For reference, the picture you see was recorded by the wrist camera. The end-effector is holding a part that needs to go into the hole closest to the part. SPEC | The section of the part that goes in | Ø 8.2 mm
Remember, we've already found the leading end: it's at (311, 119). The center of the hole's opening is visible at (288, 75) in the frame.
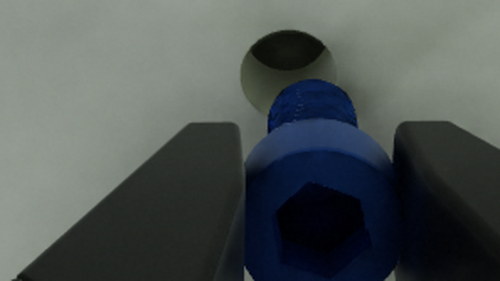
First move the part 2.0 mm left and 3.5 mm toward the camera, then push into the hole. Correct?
Not yet. Tilt the part's back end 5° away from the camera, pivoting on its leading end. Then make that move, and slide it straight in.
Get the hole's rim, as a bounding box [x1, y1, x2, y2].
[241, 31, 335, 119]
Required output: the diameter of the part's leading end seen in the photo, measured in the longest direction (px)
88 px
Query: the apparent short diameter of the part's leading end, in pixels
83 px
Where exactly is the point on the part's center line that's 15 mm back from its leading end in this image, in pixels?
(315, 171)
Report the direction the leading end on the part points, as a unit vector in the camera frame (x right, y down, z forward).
[0.07, -0.29, 0.96]
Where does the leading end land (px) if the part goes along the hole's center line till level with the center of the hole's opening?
(311, 108)
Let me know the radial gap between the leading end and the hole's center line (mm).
4.0 mm
